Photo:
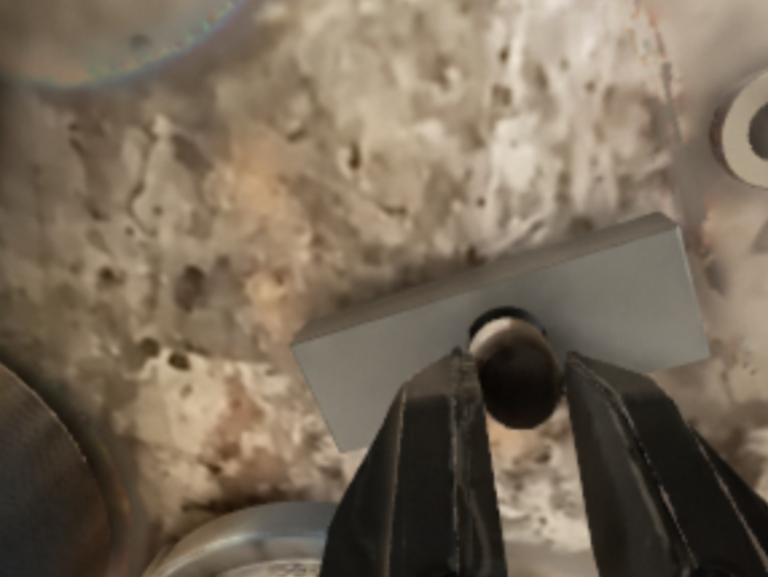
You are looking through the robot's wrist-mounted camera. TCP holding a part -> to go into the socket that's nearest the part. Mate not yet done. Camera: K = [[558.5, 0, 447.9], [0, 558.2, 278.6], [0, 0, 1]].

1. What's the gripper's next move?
Swing the part's back end 4 degrees to the left and 10 degrees further from the camera, pivoting on its leading end. Shift the part 0.8 mm nearer to the camera. Then guide it straight in.
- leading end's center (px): [509, 359]
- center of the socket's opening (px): [508, 348]
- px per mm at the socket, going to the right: 4.9
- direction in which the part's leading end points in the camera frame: [0.02, -0.14, 0.99]
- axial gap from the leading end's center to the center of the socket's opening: 3.6 mm
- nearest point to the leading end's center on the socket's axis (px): [508, 355]
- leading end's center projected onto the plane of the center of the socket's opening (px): [509, 351]
